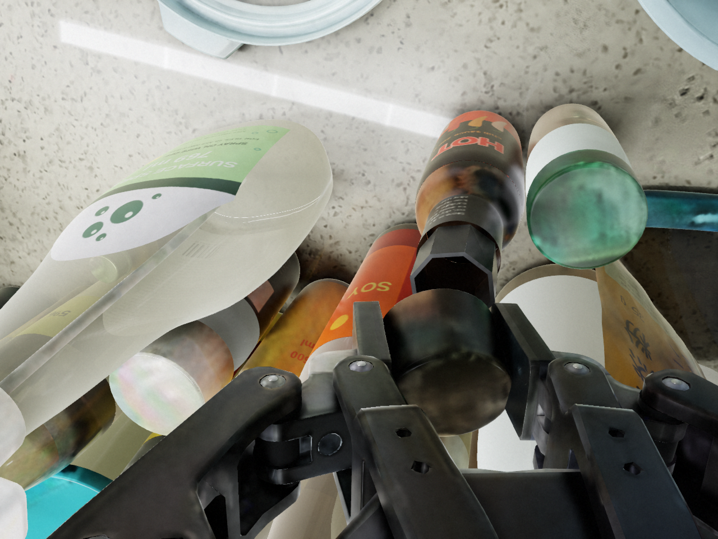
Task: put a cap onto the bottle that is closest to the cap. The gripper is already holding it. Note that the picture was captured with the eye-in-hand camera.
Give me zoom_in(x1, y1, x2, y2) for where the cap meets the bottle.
zoom_in(310, 220, 540, 450)
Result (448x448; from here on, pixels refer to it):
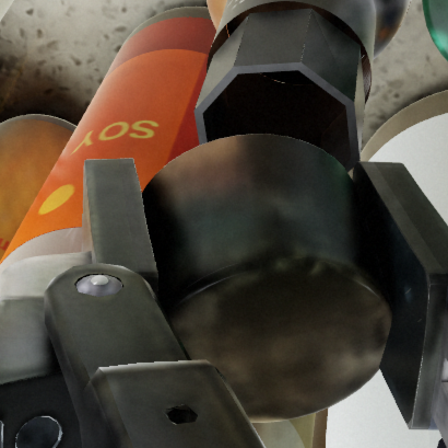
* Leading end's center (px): (244, 218)
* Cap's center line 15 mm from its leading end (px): (259, 294)
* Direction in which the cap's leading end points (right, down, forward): [-0.03, -0.62, 0.78]
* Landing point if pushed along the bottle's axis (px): (262, 140)
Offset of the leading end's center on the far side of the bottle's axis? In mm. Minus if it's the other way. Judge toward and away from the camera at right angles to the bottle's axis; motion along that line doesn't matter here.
1.6
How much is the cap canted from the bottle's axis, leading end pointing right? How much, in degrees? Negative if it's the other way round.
-16
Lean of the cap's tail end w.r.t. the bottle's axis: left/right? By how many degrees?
16 deg right
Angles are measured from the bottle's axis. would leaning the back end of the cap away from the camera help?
no
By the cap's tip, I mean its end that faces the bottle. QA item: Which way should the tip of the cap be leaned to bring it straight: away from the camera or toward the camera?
The tip should be leaned 9° away from the camera.
